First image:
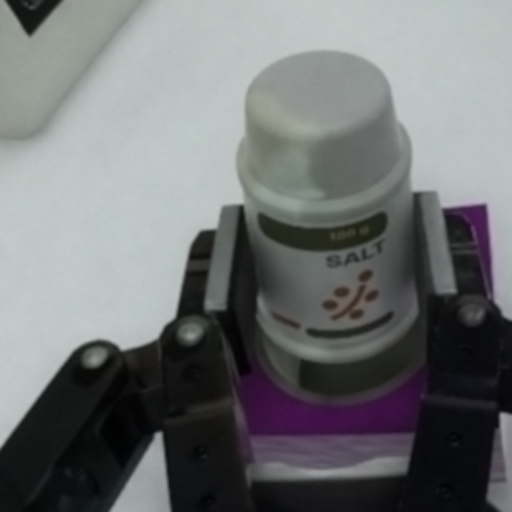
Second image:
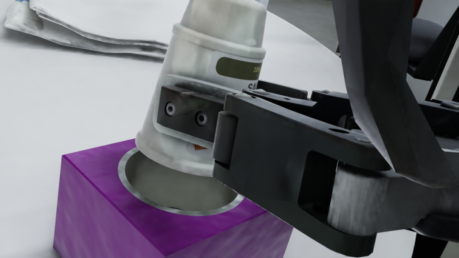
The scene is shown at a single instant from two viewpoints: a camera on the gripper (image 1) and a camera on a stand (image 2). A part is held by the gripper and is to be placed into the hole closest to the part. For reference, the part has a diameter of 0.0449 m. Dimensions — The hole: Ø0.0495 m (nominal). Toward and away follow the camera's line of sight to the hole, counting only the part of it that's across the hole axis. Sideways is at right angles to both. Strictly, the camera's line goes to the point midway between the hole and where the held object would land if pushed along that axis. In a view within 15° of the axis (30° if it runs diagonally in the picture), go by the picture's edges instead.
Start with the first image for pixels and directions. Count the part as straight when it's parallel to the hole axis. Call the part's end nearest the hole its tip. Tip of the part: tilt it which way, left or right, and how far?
12° to the right

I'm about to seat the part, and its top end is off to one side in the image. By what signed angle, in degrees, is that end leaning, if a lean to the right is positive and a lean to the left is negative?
12°

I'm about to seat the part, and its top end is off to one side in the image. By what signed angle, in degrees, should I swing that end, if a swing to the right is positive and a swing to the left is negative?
-12°

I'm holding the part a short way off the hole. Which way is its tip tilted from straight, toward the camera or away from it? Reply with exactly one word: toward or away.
toward
